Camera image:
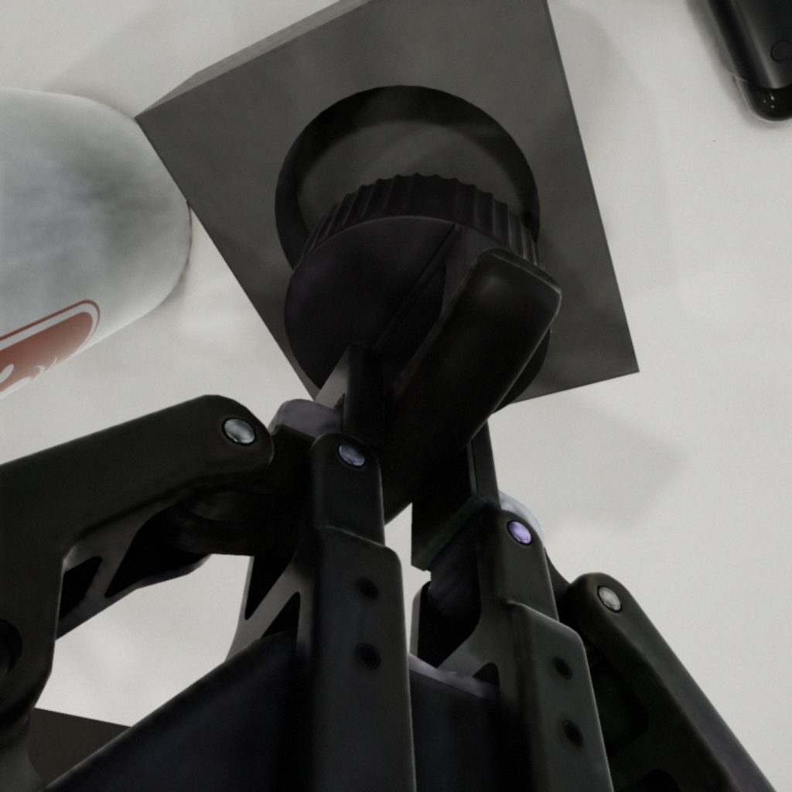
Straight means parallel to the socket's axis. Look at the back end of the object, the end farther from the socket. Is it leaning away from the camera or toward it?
Away
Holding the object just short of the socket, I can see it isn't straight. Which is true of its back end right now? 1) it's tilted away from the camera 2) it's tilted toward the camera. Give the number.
1
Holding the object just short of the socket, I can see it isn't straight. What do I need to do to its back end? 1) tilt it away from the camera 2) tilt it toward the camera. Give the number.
2
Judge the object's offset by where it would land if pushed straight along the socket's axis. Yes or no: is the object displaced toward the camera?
No
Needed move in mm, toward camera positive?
14.3 mm
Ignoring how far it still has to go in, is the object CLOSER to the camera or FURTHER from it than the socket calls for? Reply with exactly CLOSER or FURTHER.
FURTHER
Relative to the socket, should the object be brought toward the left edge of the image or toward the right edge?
It should be brought toward the left edge.
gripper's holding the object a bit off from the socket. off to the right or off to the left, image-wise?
to the right
